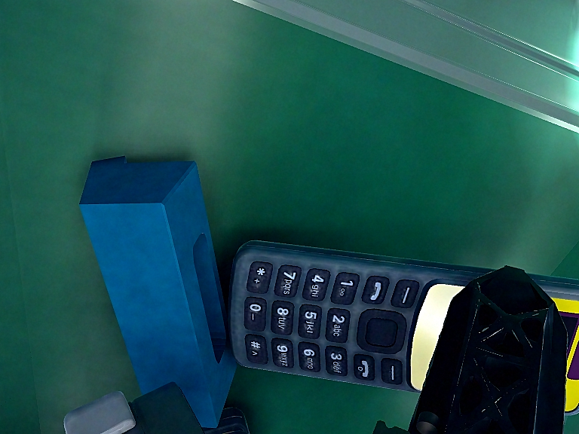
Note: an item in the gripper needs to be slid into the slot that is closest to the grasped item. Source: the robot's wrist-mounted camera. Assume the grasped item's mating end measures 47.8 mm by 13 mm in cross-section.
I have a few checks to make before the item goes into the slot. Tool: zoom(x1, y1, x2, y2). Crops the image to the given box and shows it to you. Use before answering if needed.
zoom(160, 94, 500, 434)
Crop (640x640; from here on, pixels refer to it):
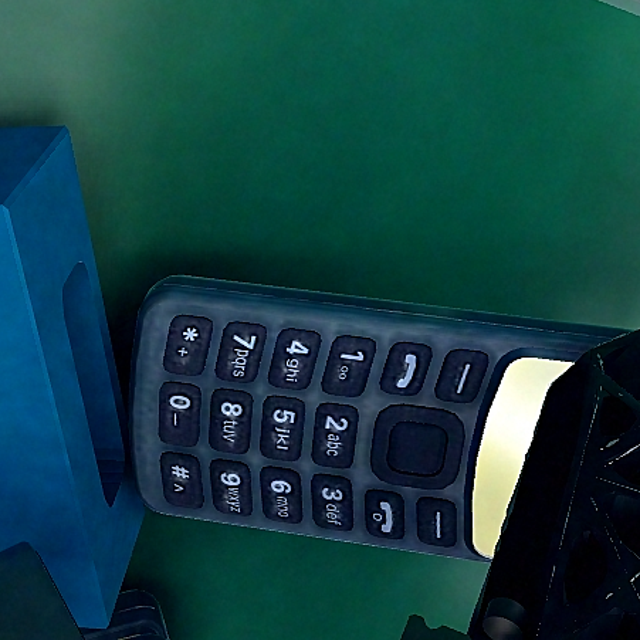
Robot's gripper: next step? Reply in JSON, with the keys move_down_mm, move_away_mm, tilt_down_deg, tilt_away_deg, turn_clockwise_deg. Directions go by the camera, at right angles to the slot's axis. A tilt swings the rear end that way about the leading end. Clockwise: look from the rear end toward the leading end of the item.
{"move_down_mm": -0.5, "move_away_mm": -11.6, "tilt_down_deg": -7, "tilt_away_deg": -5, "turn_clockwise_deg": -7}
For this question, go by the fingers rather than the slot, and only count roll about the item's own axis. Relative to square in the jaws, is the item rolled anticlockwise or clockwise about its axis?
Clockwise
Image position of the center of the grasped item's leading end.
[133, 390]
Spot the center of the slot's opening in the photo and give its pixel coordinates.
[96, 387]
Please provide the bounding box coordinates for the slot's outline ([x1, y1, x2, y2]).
[63, 262, 124, 504]
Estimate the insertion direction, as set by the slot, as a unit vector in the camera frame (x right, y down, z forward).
[-0.98, 0.01, 0.18]
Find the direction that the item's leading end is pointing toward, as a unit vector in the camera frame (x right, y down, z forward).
[-0.99, -0.11, 0.12]
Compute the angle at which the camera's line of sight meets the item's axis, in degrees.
78°
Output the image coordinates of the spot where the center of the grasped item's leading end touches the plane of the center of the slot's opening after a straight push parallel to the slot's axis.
[116, 390]
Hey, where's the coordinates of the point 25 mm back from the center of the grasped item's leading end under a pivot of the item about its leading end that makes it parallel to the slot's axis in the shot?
[264, 393]
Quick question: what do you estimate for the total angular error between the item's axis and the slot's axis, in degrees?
8°
